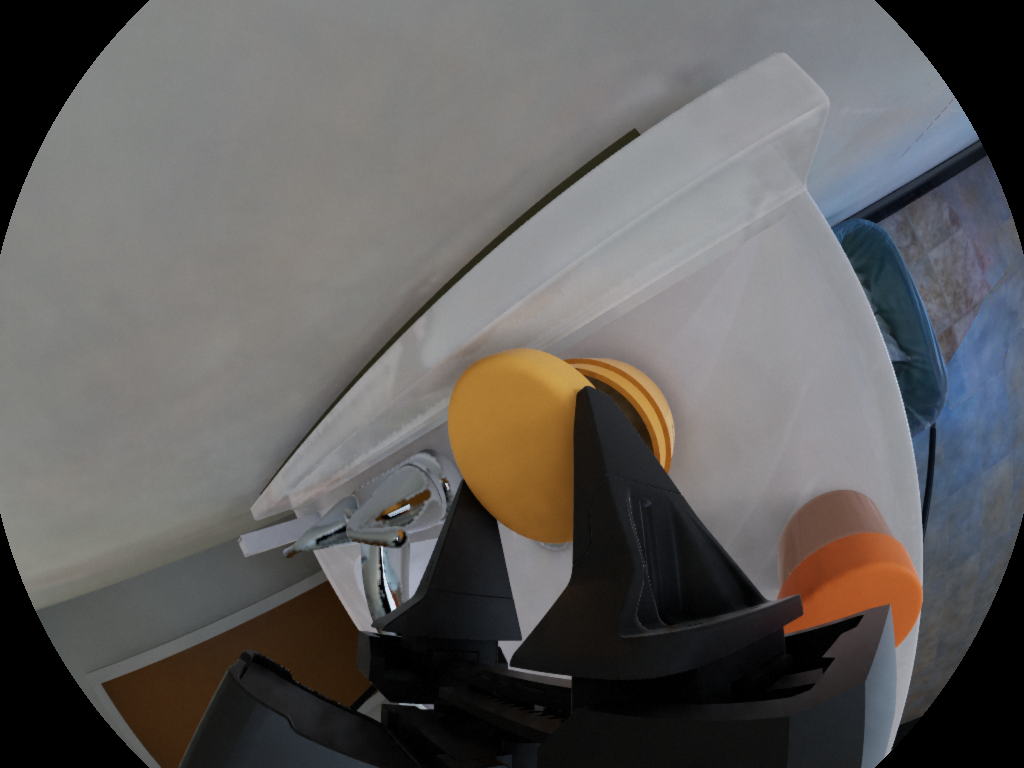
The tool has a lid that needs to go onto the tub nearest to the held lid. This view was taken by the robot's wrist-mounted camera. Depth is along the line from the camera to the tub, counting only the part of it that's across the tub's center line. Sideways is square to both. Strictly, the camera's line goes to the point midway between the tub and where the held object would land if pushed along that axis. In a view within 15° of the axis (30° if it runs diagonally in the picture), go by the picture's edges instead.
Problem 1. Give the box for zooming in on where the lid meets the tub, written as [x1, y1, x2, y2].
[360, 290, 740, 670]
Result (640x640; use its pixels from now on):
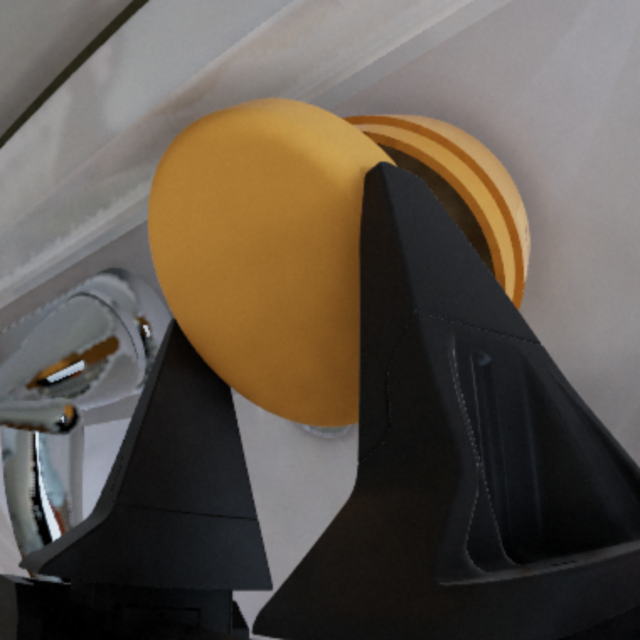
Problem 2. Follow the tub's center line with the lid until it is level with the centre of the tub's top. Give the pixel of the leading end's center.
(308,253)
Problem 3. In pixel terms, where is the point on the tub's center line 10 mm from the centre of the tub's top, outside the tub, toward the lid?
(335,298)
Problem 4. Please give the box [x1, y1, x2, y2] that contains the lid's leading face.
[181, 98, 447, 402]
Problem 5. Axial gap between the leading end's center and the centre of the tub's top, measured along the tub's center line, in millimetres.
6.2 mm
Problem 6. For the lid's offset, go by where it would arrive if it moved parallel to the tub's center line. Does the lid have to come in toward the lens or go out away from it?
in
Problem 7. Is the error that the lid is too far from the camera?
Yes
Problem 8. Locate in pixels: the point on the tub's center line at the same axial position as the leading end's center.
(343,291)
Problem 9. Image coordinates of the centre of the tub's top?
(355,281)
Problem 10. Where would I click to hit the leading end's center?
(295,262)
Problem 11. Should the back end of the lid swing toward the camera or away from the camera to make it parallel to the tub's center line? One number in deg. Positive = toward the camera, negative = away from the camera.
10
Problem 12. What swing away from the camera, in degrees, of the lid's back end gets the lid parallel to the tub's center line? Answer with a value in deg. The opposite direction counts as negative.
-10
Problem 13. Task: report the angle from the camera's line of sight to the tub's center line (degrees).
33°
